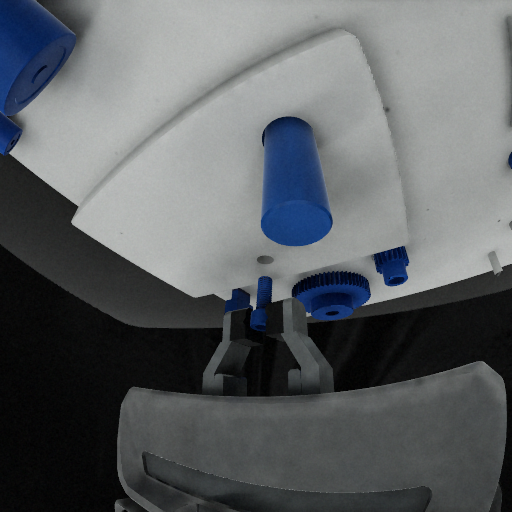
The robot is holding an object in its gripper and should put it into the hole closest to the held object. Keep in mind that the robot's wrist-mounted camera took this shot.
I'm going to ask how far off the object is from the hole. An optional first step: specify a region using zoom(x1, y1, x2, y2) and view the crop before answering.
zoom(210, 240, 320, 350)
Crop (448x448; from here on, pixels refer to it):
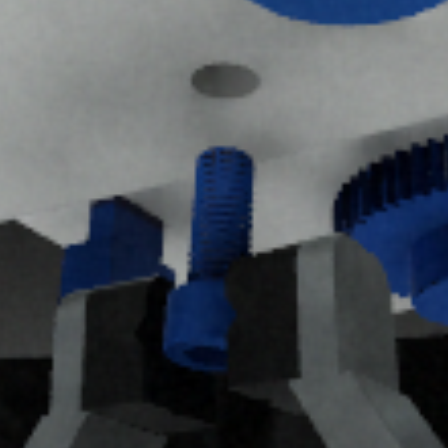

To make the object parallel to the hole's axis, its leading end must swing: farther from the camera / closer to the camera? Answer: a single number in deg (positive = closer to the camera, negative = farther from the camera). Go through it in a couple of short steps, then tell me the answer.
Leading end at (225, 161)
20 mm back along its center line: (217, 296)
If it were straight, that would be at (221, 299)
The difference has a component of 2.5 px closer to the camera
At about 2.59 px/mm, that's 2.5 / 2.59 = 1.0 mm
Its rear end leans asin(1.0 / 20) = 3° that way, so its leading end points farther from the camera
Final answer: +3

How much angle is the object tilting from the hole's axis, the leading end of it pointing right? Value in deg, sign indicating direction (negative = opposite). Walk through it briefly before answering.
Leading end at (225, 161)
20 mm back along its center line: (217, 296)
If it were straight, that would be at (221, 299)
The difference has a component of 4.2 px left
At about 7.78 px/mm, that's 4.2 / 7.78 = 0.5 mm
Its rear end leans asin(0.5 / 20) = 1° that way, so its leading end points right
Final answer: +1

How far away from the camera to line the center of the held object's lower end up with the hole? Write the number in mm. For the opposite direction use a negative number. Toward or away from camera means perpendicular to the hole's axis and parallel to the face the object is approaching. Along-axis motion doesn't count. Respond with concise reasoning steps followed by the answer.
Leading end at (225, 161), hole at (225, 82)
Gap along the axis ≈ 6.3 mm
Pushed straight in, it lands at (226, 122)
Its miss has a component of 39.5 px farther from the camera
Scale that way ≈ 3.72 px/mm
Offset = 39.5 / 3.72 = 10.6 mm
Final answer: -10.6
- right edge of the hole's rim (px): (259, 83)
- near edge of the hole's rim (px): (225, 63)
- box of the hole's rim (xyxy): [191, 64, 259, 99]
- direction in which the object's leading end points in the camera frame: [0.07, -0.82, 0.57]
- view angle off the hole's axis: 58°
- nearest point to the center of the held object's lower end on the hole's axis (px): (224, 124)
